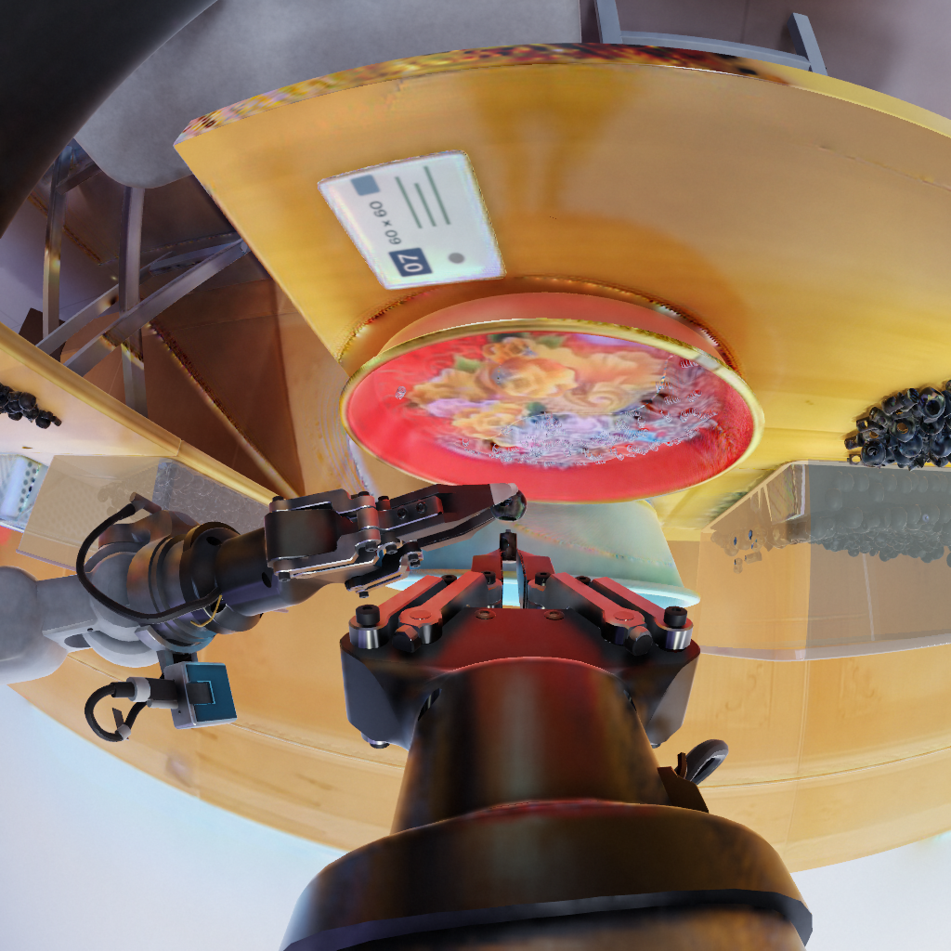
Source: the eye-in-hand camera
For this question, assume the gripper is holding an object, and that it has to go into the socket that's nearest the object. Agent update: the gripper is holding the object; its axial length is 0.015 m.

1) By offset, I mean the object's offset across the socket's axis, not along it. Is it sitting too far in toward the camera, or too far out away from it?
Too far in toward the camera
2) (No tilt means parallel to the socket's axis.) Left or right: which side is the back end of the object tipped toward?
Right
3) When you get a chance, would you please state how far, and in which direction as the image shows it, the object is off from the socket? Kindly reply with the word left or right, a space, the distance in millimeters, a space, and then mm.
right 0.8 mm
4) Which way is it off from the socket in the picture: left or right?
Right
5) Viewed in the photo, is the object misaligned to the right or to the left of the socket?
Right
